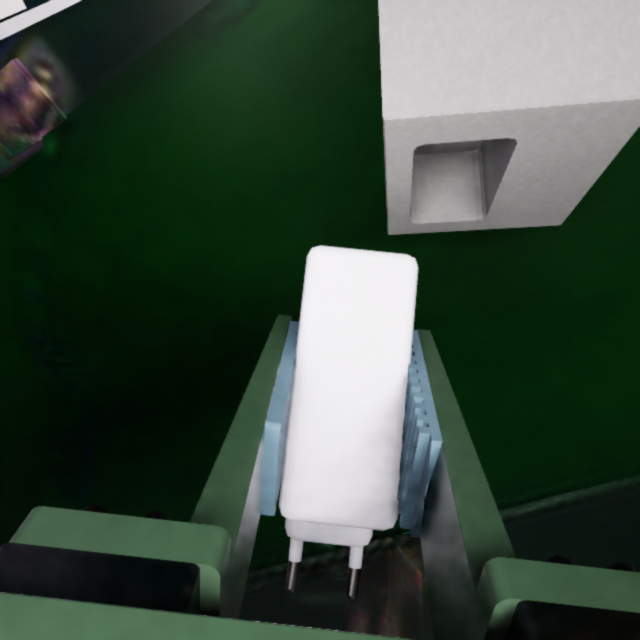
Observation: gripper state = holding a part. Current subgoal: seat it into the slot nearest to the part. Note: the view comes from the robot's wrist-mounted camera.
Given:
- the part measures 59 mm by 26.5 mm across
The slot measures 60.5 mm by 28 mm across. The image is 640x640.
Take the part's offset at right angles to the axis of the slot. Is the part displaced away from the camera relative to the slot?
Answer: No

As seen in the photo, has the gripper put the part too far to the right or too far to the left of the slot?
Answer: It has put it too far to the left.

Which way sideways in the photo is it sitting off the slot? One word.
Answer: left

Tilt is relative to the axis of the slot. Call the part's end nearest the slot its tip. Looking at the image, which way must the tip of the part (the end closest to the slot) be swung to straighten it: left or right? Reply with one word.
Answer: left
